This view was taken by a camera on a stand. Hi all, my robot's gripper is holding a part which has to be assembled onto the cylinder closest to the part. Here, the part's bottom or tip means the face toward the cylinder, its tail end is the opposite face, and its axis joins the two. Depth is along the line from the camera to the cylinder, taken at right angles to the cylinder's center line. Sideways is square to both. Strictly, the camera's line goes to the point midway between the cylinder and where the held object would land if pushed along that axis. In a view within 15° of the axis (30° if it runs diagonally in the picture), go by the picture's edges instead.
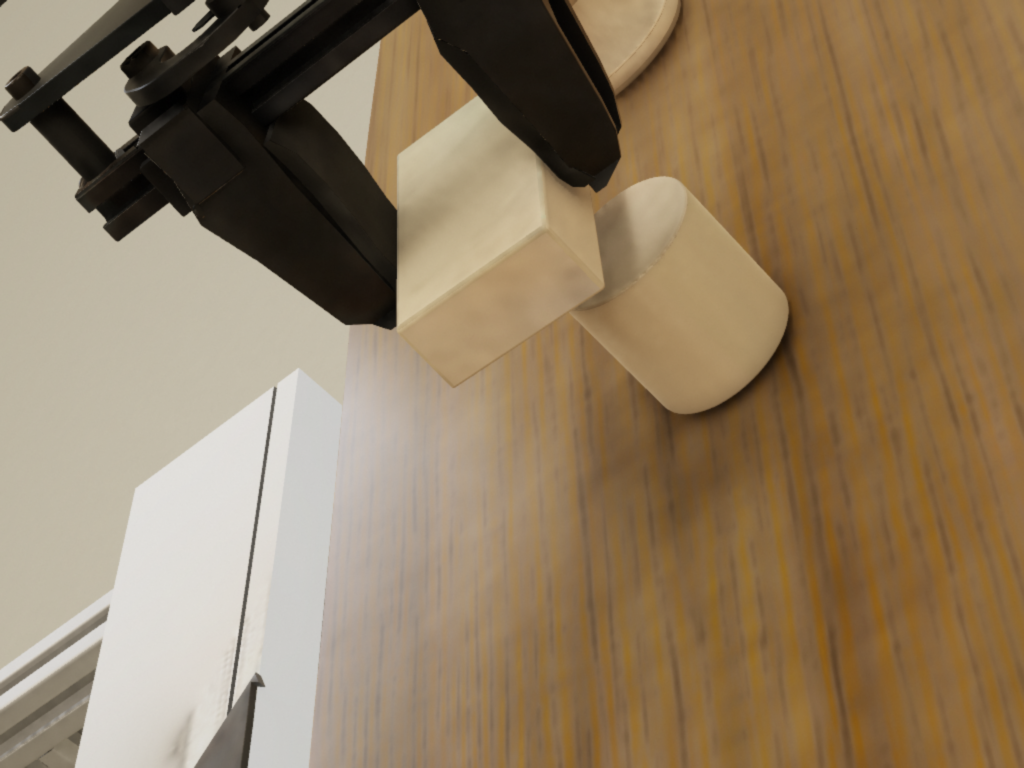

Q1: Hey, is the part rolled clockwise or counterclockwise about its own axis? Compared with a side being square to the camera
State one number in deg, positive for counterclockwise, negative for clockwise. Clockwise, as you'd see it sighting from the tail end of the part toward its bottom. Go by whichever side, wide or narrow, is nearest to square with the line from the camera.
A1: -17
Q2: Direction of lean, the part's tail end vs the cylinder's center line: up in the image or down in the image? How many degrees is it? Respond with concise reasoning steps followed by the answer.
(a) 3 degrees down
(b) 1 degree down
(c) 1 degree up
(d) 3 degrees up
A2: Bottom at [519, 244]
10 mm back along its center line: [482, 204]
If it were straight, that would be at [480, 206]
The difference has a component of 3.2 px up in the image
At about 6.07 px/mm, that's 3.2 / 6.07 = 0.5 mm
Its tail end leans asin(0.5 / 10) = 3° that way, so its bottom points down in the image
Answer: d
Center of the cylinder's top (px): [618, 241]
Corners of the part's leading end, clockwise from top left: [447, 208], [579, 112], [606, 287], [452, 393]
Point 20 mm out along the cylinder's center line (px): [543, 165]
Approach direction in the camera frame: [0.65, 0.60, 0.46]
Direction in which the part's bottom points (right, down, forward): [0.62, 0.64, 0.45]
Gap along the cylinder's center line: 14.2 mm
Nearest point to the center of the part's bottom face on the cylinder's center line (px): [565, 187]
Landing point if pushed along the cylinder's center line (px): [574, 297]
